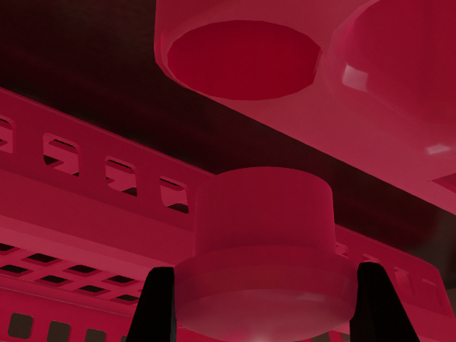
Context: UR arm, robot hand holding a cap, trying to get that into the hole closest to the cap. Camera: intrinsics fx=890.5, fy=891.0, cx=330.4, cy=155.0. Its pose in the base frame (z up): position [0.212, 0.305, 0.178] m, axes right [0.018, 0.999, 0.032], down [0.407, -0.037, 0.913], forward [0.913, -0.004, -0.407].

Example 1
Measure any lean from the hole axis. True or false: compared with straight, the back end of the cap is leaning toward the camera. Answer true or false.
true
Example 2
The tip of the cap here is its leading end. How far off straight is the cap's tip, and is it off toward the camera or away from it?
2°, away from the camera
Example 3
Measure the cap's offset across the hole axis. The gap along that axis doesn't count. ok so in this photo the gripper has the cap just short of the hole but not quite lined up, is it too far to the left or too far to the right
too far to the right
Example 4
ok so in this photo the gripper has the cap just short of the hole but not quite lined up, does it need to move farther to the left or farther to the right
farther to the left
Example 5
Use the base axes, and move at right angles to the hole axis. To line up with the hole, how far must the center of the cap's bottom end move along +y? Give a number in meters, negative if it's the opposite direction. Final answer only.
-0.001
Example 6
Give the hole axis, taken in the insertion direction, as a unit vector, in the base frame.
[0.00, 0.00, -1.00]
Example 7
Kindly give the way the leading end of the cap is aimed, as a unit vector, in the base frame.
[0.04, -0.01, -1.00]
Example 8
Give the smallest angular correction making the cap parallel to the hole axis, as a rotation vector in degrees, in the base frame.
[1, 2, 0]
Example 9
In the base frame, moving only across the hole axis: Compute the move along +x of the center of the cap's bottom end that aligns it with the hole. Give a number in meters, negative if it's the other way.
-0.017
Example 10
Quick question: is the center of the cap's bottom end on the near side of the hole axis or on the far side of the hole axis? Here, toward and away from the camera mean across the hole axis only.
Far side
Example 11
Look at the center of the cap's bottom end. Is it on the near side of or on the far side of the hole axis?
Far side
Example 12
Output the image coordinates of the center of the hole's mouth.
[247, 62]
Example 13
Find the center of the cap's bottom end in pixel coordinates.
[264, 196]
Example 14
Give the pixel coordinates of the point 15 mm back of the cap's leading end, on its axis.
[265, 285]
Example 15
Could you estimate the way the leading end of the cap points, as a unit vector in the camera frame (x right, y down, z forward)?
[-0.04, -0.90, 0.44]
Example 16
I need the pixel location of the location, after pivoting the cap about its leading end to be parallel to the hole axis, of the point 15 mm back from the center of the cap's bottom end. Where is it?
[264, 286]
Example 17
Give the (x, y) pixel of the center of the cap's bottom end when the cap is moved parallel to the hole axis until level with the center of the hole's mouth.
[264, 112]
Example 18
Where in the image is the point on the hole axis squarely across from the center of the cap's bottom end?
[246, 153]
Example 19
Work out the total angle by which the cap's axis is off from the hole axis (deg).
2
